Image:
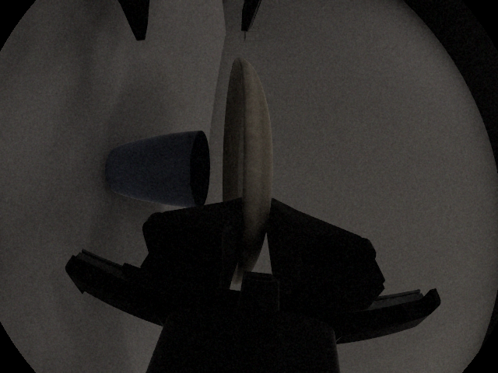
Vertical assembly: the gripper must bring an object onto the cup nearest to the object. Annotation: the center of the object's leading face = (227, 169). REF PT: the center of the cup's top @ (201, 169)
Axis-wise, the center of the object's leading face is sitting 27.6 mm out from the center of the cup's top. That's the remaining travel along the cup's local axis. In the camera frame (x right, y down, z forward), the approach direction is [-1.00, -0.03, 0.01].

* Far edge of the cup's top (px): (210, 169)
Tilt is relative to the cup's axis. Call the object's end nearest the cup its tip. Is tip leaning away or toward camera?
toward
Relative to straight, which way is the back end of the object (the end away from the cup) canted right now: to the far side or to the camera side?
Far side
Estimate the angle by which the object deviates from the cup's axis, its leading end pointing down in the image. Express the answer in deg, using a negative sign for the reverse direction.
0
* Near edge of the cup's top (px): (189, 169)
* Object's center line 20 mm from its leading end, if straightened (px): (249, 170)
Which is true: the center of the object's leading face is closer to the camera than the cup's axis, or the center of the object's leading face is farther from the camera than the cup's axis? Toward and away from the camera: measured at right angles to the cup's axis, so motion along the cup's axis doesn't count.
Closer
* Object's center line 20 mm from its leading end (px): (248, 170)
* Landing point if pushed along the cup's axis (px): (197, 169)
